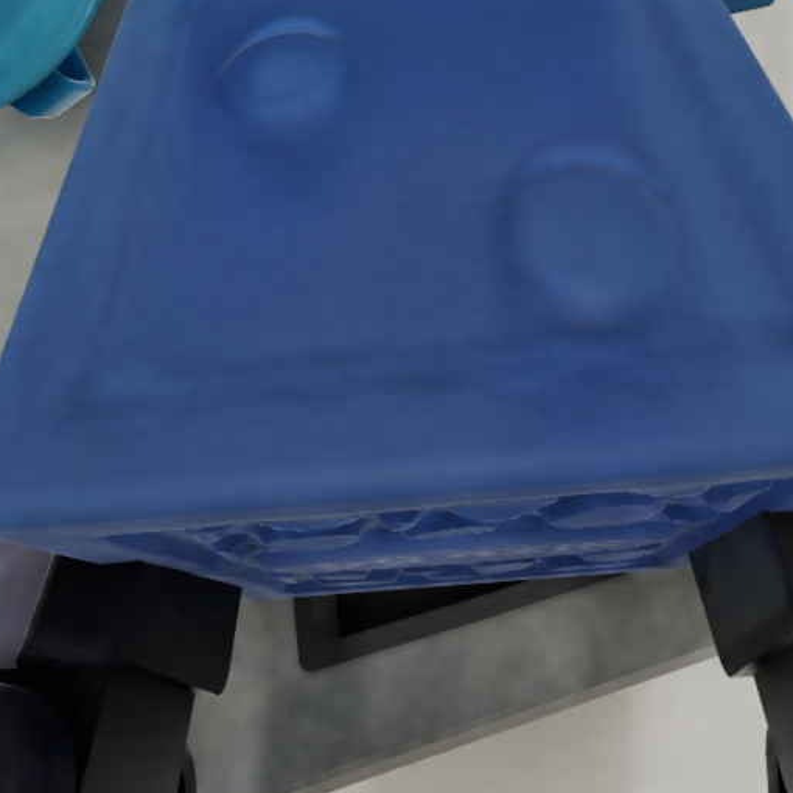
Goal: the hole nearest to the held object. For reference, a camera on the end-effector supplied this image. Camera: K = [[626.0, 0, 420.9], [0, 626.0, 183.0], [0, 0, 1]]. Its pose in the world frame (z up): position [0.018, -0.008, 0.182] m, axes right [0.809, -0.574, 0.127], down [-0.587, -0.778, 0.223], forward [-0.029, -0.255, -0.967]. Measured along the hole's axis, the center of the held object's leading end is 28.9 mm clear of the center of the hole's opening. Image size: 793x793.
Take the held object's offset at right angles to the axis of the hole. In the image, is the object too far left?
No
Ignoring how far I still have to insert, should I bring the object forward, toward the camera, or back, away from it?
I should bring it back.
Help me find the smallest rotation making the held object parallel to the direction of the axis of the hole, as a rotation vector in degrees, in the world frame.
[-5, 2, 0]
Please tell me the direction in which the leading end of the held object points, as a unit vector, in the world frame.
[-0.31, -0.72, -0.62]
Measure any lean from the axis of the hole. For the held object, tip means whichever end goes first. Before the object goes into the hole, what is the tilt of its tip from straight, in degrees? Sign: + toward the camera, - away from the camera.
-6°
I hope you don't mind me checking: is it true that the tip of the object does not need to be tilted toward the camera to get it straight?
No
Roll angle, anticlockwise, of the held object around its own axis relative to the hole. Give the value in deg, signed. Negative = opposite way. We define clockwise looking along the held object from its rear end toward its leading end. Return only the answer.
-11
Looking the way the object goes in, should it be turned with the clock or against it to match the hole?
Against it
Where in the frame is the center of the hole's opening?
(444, 420)
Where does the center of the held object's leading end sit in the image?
(450, 364)
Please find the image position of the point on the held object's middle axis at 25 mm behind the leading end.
(440, 280)
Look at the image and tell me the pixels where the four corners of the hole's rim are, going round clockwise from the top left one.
(282, 332), (530, 263), (660, 537), (317, 650)
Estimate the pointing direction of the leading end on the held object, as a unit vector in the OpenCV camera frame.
[0.08, 0.61, 0.79]
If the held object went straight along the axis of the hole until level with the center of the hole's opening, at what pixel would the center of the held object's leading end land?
(462, 442)
